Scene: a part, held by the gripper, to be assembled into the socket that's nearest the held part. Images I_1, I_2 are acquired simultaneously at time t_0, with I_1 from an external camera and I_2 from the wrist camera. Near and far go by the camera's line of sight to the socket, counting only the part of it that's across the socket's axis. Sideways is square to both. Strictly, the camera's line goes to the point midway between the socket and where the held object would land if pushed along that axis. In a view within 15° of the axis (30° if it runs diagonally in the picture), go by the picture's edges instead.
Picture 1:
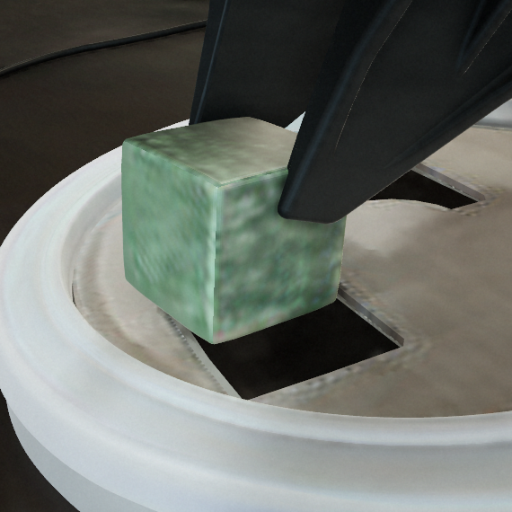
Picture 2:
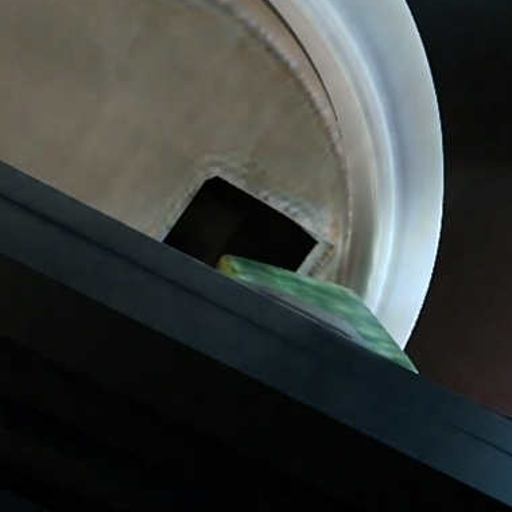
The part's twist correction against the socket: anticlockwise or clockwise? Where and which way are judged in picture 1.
The twist correction is clockwise.

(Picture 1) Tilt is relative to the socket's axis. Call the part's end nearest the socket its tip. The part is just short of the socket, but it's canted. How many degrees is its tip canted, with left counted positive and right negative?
+8°

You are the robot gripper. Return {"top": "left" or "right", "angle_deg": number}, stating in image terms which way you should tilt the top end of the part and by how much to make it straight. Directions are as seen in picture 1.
{"top": "left", "angle_deg": 8}

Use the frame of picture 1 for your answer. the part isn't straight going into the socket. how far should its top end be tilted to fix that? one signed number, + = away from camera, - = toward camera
-3°

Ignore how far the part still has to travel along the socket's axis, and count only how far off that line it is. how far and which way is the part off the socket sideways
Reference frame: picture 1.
8.6 mm left
